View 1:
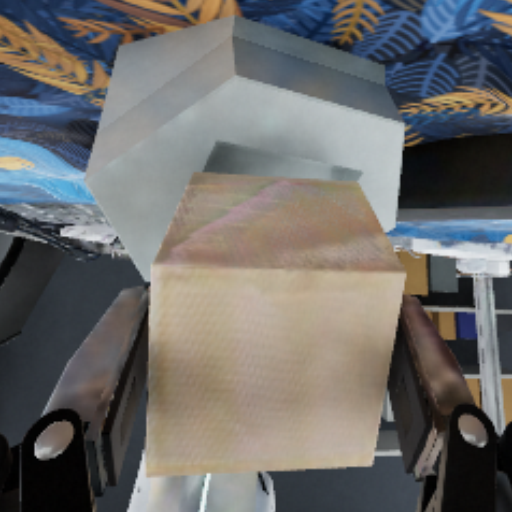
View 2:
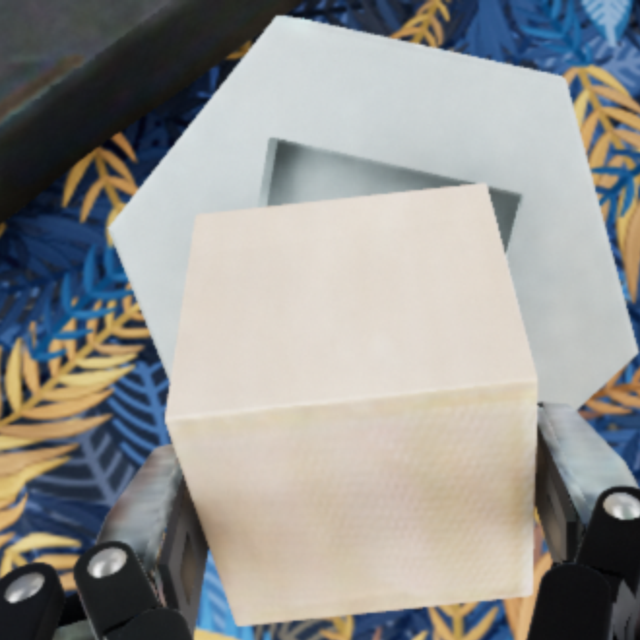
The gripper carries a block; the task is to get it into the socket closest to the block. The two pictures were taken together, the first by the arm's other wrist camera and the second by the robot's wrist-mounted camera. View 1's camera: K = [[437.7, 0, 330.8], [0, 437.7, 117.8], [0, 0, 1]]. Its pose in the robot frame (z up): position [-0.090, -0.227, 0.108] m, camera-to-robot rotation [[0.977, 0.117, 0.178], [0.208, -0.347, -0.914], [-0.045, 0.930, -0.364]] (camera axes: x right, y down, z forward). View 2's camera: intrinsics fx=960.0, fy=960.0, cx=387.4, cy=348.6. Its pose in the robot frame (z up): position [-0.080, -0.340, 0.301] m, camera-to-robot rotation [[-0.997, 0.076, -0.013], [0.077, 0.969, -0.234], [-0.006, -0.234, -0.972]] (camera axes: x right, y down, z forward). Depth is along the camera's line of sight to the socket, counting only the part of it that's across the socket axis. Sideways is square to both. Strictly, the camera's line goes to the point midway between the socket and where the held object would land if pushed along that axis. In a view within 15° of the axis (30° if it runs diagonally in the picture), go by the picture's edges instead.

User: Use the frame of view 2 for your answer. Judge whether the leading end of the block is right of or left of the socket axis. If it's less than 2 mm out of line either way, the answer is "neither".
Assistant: neither

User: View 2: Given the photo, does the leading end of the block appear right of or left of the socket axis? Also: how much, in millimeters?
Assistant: 0.2 mm left

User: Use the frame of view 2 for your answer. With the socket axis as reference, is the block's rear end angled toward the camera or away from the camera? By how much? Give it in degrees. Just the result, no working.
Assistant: 17° away

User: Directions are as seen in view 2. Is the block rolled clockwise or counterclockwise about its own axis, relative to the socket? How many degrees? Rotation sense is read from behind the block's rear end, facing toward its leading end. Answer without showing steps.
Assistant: 16° counterclockwise

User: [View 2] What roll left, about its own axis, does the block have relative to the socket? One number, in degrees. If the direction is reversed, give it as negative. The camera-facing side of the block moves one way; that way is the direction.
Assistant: 16
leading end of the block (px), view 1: (271, 251)
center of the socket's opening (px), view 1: (265, 209)
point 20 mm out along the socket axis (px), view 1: (270, 251)
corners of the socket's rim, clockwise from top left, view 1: (216, 140), (364, 171), (300, 259), (168, 246)
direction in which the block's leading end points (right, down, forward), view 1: [-0.14, -0.24, 0.96]
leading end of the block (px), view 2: (356, 311)
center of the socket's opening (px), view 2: (369, 290)
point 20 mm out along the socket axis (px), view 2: (357, 311)
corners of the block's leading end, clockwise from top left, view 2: (194, 213), (486, 181), (490, 392), (248, 418)
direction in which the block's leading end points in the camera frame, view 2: [-0.06, -0.66, 0.74]
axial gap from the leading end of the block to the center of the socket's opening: 19.8 mm
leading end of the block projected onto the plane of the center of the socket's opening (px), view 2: (368, 289)
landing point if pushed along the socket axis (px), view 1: (265, 209)
